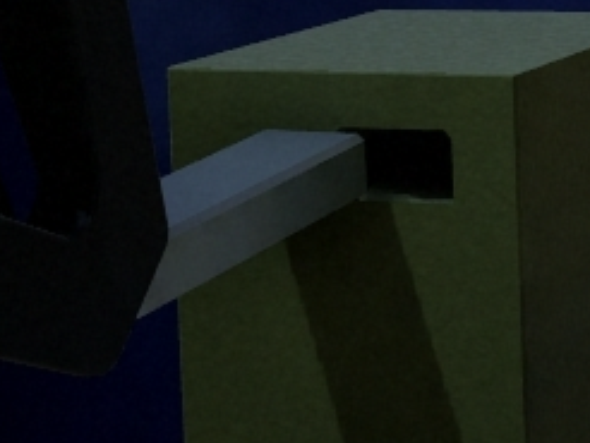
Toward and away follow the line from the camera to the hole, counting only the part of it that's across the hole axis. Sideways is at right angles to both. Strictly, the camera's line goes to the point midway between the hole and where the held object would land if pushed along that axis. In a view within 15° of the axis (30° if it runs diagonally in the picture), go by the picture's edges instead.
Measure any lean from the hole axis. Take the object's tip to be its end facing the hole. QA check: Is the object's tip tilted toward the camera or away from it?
The tip is tilted 2° toward the camera.

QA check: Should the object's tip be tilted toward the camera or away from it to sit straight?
The tip should be tilted 2° away from the camera.

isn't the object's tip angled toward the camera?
yes

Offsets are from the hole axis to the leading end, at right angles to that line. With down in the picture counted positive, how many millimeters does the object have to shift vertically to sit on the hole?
3 mm

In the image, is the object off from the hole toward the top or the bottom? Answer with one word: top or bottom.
top

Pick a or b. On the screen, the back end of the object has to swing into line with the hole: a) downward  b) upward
b

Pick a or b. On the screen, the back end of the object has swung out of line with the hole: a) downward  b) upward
a

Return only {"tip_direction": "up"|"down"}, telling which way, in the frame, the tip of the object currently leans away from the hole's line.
{"tip_direction": "up"}

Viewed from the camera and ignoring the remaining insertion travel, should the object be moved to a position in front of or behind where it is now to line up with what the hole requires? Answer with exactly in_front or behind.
in_front

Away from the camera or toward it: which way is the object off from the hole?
away

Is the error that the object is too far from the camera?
Yes
